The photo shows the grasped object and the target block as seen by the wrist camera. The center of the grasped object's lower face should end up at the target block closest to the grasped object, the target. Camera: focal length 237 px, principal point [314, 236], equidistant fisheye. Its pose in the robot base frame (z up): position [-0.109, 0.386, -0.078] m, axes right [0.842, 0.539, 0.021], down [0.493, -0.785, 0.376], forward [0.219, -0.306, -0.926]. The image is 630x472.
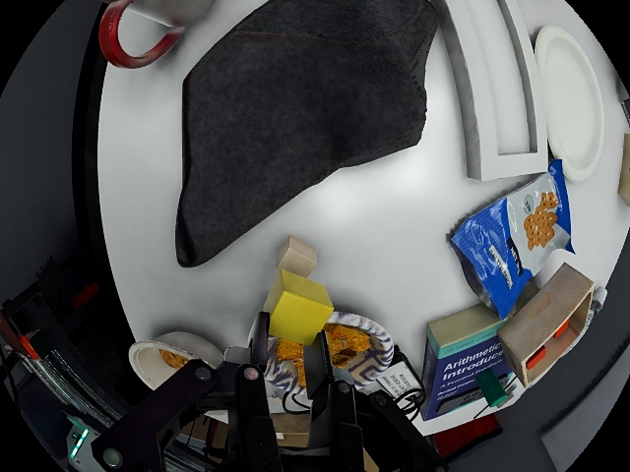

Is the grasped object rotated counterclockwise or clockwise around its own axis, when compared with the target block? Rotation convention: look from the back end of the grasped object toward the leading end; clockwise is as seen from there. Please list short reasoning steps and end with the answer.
Across its leading end, its midline runs from [271, 287] to [313, 302]
Matched to the target block, that would run from [272, 285] to [312, 304]
So it's rolled about 6° counterclockwise
So: Counterclockwise
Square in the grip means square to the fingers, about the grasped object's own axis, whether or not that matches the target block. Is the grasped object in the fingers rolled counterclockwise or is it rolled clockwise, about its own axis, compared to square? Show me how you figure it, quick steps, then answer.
Across its leading end, its midline runs from [271, 287] to [313, 302]
Square in the fingers, that would run from [270, 289] to [314, 301]
So it's rolled about 4° clockwise
So: Clockwise
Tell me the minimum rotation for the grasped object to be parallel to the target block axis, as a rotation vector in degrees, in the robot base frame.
[9, -2, 0]
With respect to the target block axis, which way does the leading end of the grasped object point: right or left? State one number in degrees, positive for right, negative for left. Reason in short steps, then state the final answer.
Leading end at [293, 295]
20 mm back along its center line: [295, 312]
If it were straight, that would be at [291, 316]
The difference has a component of 3.9 px right
At about 1.77 px/mm, that's 3.9 / 1.77 = 2.2 mm
Its back end leans asin(2.2 / 20) = 6° that way, so its leading end points left
So: -6
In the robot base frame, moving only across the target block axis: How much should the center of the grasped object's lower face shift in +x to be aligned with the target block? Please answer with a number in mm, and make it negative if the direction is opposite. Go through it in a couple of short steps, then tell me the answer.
Move right ≈ 0.1 mm, along [0.90, 0.43, 0.00]
Move away from the camera ≈ 2.2 mm, along [0.43, -0.90, 0.00]
x: 0.1 × 0.9 + 2.2 × 0.43 = 1.0 mm
So: +1.0
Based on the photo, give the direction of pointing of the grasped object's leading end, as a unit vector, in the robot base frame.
[-0.04, -0.16, -0.99]
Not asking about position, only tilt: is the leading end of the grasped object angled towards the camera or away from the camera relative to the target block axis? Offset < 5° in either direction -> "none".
Away
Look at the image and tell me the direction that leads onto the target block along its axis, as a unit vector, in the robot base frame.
[0.00, 0.00, -1.00]
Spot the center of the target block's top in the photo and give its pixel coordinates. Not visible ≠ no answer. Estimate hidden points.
[296, 266]
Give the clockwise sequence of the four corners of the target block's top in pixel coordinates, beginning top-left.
[288, 247], [318, 263], [303, 283], [274, 268]
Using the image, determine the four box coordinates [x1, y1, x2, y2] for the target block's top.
[274, 247, 318, 283]
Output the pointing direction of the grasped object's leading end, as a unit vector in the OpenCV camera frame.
[-0.14, -0.26, 0.95]
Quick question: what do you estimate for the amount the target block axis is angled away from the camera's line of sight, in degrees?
30°
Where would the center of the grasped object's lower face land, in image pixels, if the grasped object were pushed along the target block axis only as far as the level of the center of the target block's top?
[296, 263]
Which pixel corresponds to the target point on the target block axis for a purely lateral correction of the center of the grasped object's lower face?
[293, 298]
